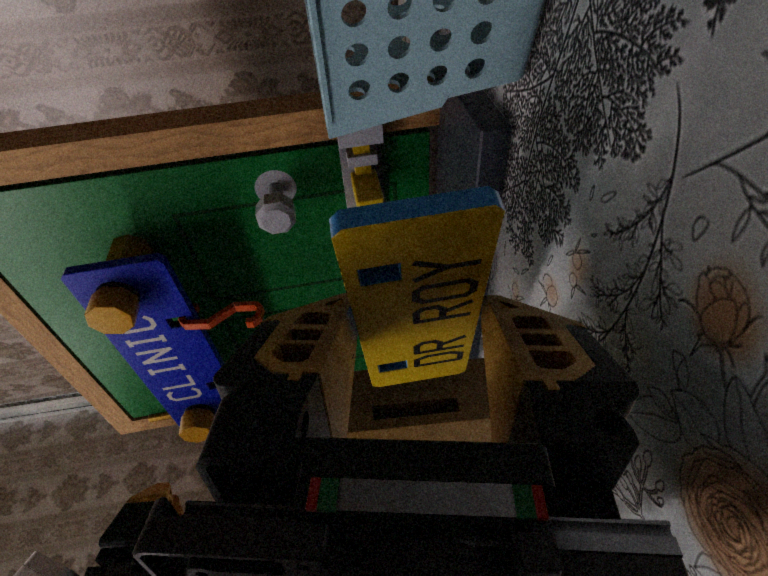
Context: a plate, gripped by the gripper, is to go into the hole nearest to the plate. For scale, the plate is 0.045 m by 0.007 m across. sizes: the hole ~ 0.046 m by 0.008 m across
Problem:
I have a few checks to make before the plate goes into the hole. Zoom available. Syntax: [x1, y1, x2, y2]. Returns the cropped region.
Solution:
[160, 0, 630, 470]
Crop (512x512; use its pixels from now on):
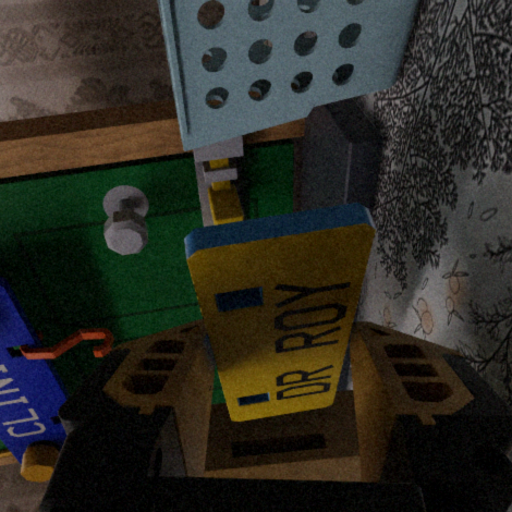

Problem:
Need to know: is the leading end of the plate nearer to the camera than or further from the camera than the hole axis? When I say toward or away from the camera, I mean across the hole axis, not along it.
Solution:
Further

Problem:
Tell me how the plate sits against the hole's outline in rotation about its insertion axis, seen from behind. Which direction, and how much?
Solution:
Counterclockwise, 3 degrees

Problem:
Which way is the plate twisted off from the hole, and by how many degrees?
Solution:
Counterclockwise, 3°

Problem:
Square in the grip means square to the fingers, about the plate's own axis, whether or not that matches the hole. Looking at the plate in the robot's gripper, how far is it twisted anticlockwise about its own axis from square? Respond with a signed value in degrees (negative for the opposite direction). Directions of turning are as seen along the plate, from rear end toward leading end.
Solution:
11

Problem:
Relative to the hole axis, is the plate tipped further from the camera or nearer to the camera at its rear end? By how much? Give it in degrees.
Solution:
12 degrees nearer
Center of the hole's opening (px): (278, 445)
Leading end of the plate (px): (281, 407)
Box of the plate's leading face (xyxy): [233, 392, 329, 422]
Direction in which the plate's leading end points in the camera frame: [0.07, 0.50, 0.86]
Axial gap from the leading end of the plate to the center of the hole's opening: 32 mm
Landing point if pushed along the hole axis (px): (280, 441)
